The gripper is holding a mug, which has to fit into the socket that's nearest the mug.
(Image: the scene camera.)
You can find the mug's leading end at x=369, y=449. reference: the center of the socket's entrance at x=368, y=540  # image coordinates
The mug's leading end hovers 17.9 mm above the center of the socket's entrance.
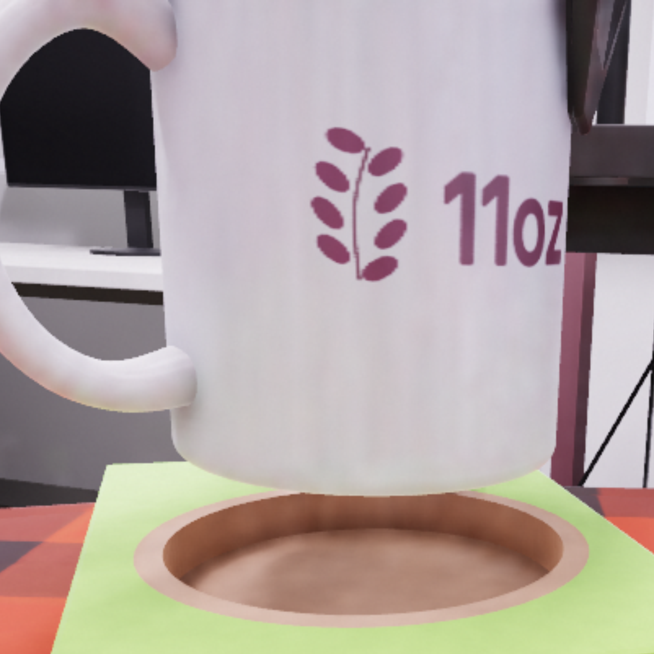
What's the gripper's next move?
Shift the mug 10.8 mm towards the camera. Then push it straight in.
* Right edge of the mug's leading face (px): x=548, y=452
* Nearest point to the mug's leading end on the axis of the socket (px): x=368, y=461
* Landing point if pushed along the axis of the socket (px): x=370, y=525
